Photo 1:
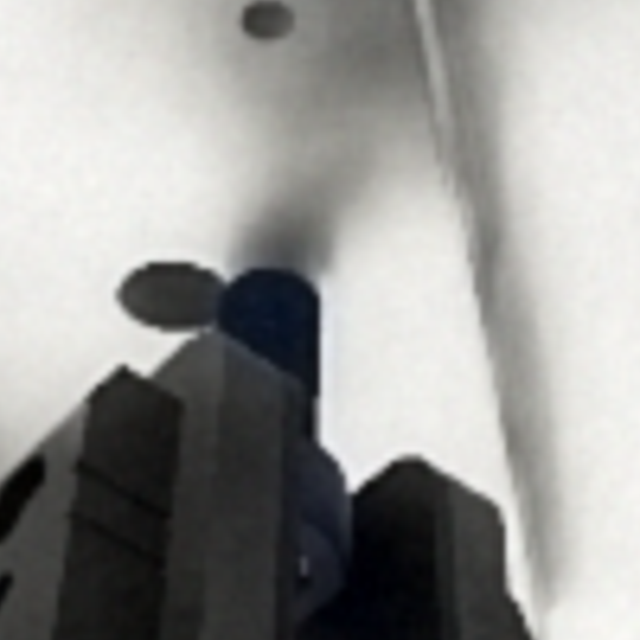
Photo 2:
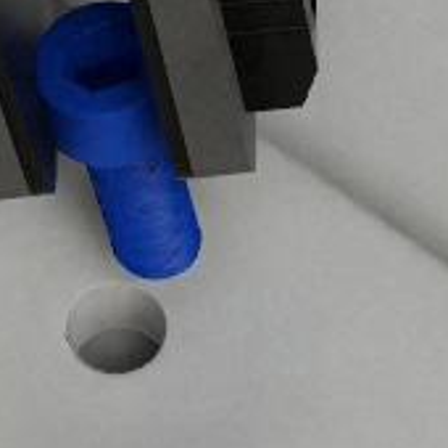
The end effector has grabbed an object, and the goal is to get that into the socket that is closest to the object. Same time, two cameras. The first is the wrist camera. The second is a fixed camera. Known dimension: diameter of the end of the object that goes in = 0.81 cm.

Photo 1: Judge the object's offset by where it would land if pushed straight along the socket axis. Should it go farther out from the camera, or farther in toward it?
Farther out from the camera, 3.1 mm.

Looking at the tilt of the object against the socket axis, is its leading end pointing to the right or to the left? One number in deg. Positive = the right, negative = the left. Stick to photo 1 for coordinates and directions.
1

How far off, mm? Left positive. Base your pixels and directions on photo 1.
-7.3 mm

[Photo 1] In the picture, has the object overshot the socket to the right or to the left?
It has overshot to the right.

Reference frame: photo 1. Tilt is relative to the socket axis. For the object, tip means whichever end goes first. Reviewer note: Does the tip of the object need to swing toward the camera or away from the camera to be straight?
The tip needs to swing 12° toward the camera.

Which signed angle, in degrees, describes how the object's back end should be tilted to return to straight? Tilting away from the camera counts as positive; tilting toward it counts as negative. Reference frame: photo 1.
+12°
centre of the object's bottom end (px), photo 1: (268, 303)
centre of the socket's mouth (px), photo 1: (174, 297)
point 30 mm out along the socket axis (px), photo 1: (152, 631)
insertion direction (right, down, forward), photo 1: [0.06, -0.67, 0.74]
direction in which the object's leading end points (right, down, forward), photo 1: [0.08, -0.50, 0.86]
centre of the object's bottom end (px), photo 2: (157, 244)
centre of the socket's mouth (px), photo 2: (115, 327)
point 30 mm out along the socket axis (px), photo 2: (103, 172)
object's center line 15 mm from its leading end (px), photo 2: (128, 146)
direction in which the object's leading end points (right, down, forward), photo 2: [0.16, 0.56, 0.81]
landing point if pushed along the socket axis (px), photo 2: (158, 257)
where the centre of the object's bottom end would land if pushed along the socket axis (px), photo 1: (269, 277)
